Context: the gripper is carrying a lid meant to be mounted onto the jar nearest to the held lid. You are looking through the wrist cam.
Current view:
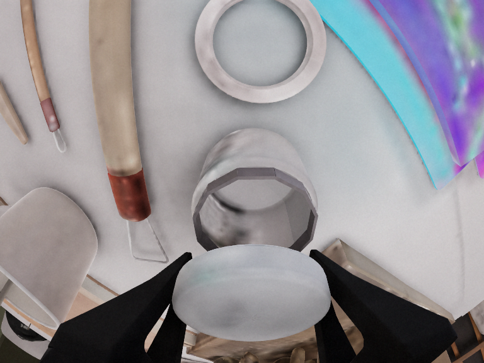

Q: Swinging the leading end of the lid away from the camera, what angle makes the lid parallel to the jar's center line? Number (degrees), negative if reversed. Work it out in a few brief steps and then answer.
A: If it were straight, the lid would be seen about 58° from end-on
It's seen about 59° from end-on
Its rear end leans 59 - 58 = 1° further from the camera, so its leading end points nearer to the camera
So: 1

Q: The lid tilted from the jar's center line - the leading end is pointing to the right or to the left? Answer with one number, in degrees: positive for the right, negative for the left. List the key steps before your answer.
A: Leading end at [251, 294]
10 mm back along its center line: [251, 315]
If it were straight, that would be at [251, 315]
The difference has a component of 0.2 px to the left
At about 2.66 px/mm, that's 0.2 / 2.66 = 0.1 mm
Its rear end leans asin(0.1 / 10) = 1° that way, so its leading end points to the right
So: 1

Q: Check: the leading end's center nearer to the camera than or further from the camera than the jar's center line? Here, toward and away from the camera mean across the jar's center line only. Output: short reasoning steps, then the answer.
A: Leading end at [251, 294], jar at [255, 230]
Gap along the axis ≈ 22.6 mm
Pushed straight on, it lands at [250, 253]
Its miss has a component of 23.2 px further from the camera
Scale that way ≈ 1.54 px/mm
Offset = 23.2 / 1.54 = 15.1 mm
So: further
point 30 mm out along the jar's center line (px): [258, 289]
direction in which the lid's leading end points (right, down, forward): [0.02, -0.52, 0.86]
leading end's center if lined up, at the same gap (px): [257, 272]
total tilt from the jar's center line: 1 degree
